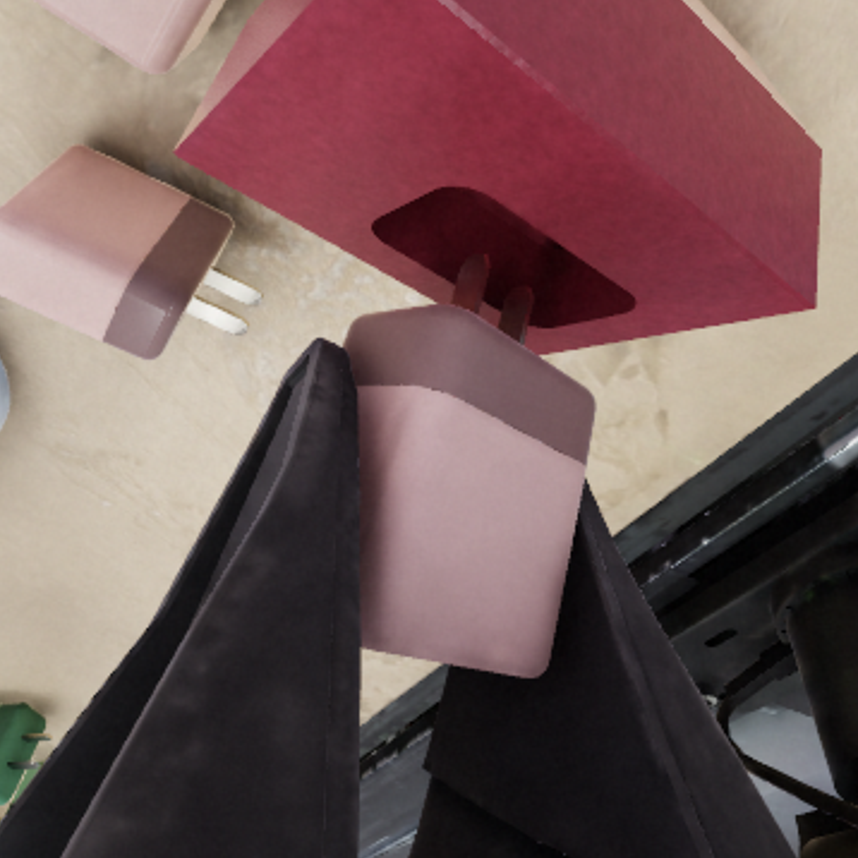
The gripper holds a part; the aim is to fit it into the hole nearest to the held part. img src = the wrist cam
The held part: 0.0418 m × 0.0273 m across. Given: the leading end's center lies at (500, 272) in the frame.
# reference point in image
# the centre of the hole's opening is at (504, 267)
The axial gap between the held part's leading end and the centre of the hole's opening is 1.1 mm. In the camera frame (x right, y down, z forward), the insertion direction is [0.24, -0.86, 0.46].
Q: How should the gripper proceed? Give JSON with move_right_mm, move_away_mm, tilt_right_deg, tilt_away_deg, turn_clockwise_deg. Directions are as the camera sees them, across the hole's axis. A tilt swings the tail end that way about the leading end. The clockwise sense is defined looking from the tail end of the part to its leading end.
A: {"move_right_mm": 0.4, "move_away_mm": 0.2, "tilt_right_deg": -1, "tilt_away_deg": -1, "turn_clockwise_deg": -9}
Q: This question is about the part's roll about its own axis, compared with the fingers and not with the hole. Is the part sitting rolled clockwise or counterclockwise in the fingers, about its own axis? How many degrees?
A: 10° clockwise
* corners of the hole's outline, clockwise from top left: (358, 228), (461, 176), (651, 308), (534, 332)
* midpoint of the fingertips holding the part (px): (405, 436)
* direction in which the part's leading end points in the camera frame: [0.22, -0.87, 0.44]
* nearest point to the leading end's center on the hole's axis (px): (503, 273)
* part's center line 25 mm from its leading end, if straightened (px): (465, 402)
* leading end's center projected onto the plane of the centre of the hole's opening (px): (502, 266)
